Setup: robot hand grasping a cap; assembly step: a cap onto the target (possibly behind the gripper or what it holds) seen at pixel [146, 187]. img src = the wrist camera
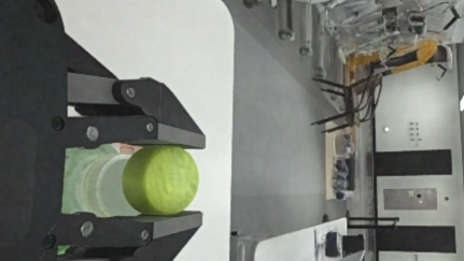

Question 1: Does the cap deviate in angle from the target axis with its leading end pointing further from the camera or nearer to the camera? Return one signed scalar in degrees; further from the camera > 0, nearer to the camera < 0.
+10
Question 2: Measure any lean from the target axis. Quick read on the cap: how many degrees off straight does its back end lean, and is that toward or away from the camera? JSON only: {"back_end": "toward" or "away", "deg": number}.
{"back_end": "toward", "deg": 10}
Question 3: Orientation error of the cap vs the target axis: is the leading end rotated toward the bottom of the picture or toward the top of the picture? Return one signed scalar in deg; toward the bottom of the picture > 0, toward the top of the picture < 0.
-1
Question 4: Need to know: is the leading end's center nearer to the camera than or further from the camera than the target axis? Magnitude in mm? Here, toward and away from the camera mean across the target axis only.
Further, 2.1 mm
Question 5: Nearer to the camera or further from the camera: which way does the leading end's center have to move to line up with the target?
Nearer
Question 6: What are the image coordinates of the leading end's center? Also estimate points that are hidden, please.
[155, 179]
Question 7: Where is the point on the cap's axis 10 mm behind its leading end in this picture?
[172, 179]
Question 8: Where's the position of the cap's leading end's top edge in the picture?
[156, 145]
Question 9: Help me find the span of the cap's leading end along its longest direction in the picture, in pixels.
70 px
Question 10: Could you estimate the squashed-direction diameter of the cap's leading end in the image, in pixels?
61 px
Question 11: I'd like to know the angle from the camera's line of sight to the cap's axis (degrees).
39°
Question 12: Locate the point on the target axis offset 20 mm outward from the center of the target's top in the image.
[186, 187]
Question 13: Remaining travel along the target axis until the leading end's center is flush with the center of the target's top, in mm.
2.8 mm
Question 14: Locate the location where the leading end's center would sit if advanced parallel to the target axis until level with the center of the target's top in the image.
[149, 180]
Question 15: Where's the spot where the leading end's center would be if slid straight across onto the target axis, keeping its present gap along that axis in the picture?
[151, 187]
